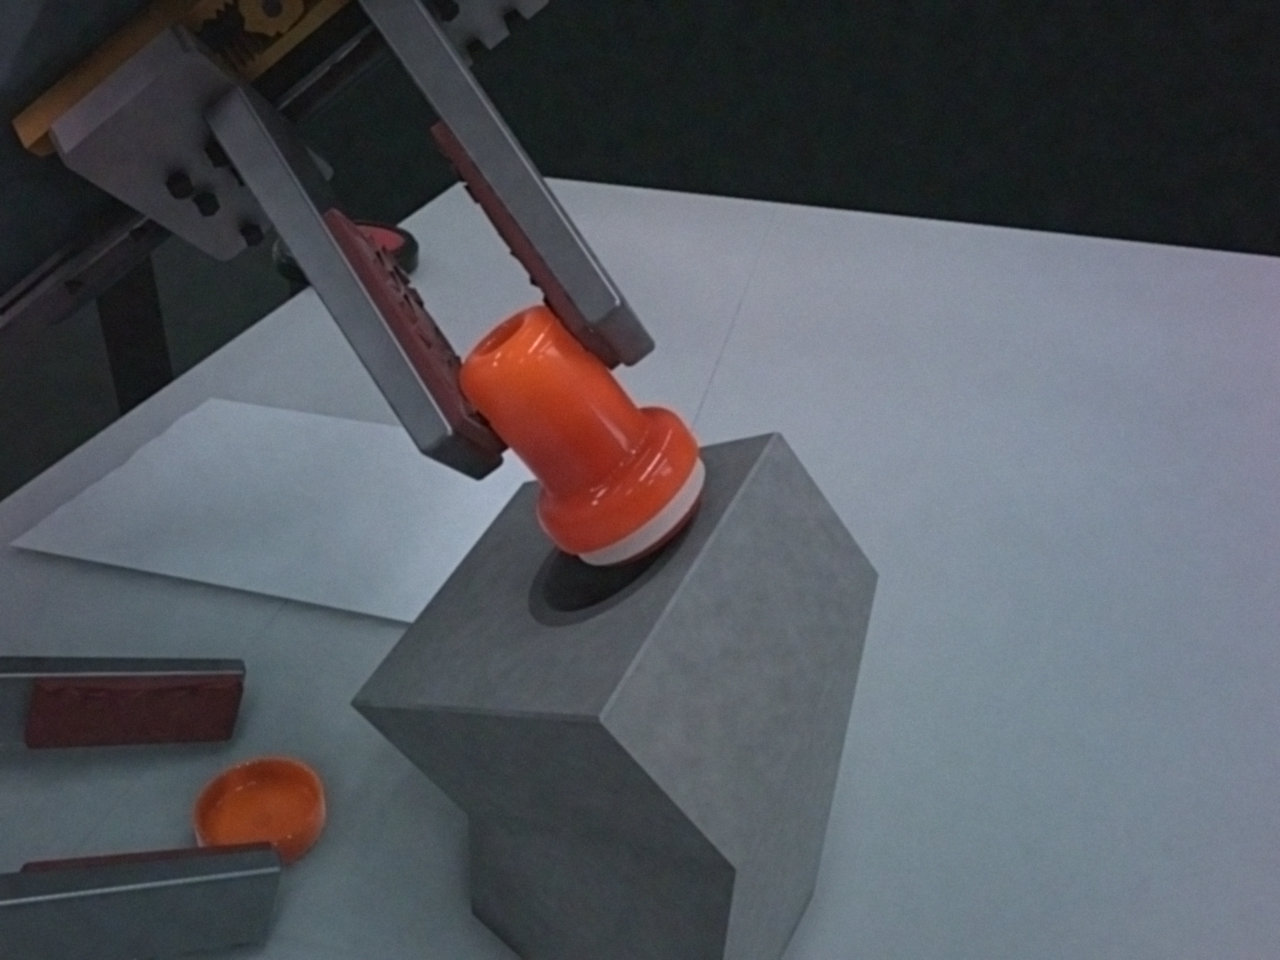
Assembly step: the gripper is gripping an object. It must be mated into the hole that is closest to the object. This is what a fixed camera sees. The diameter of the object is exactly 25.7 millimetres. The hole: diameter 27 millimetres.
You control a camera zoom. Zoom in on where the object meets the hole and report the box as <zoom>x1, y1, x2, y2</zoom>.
<zoom>420, 240, 890, 710</zoom>
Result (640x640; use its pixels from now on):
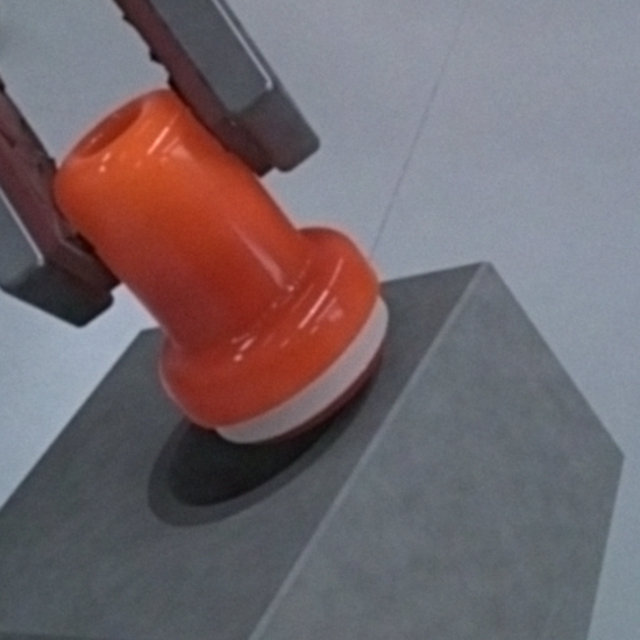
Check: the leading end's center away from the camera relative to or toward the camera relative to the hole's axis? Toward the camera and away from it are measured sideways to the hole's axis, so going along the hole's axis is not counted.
toward
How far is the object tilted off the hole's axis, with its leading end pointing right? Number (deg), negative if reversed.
1
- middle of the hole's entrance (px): (262, 418)
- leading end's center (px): (309, 377)
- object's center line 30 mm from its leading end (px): (142, 171)
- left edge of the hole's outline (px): (170, 492)
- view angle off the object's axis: 64 deg
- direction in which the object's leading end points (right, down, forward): [0.57, 0.71, 0.41]
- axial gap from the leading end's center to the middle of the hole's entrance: 3.0 mm
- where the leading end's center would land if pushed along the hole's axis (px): (325, 396)
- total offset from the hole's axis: 9.2 mm
